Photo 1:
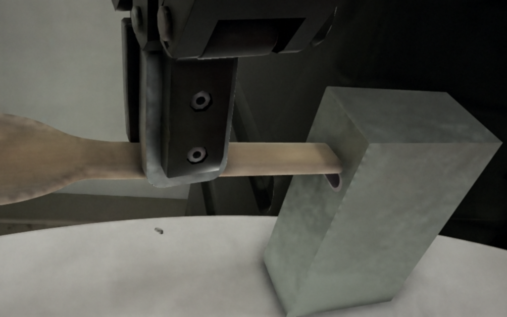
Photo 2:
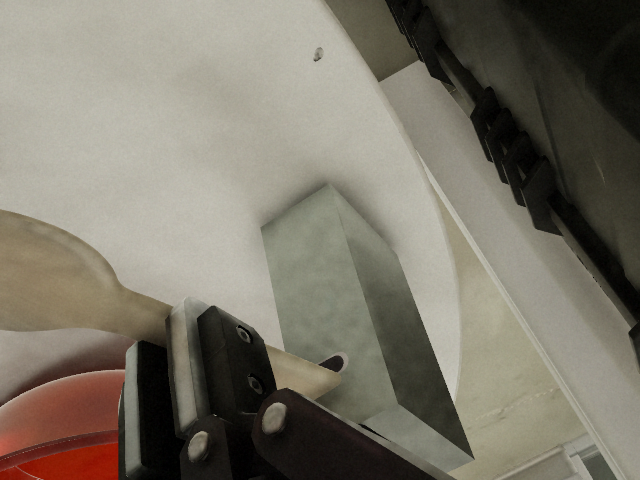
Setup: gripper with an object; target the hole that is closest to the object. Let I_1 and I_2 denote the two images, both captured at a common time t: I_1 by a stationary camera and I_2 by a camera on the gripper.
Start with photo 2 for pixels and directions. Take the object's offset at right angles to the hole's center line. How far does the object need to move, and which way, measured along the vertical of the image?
4 mm toward the top
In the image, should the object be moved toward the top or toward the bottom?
Top
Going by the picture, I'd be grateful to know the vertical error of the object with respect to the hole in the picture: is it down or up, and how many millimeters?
Down, 4 mm
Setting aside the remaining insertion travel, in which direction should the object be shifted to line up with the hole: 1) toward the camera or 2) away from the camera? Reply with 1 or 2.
2
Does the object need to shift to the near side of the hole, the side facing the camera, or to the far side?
far
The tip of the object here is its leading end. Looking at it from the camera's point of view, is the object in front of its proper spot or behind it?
front
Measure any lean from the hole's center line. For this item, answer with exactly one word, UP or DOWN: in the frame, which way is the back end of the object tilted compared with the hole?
DOWN
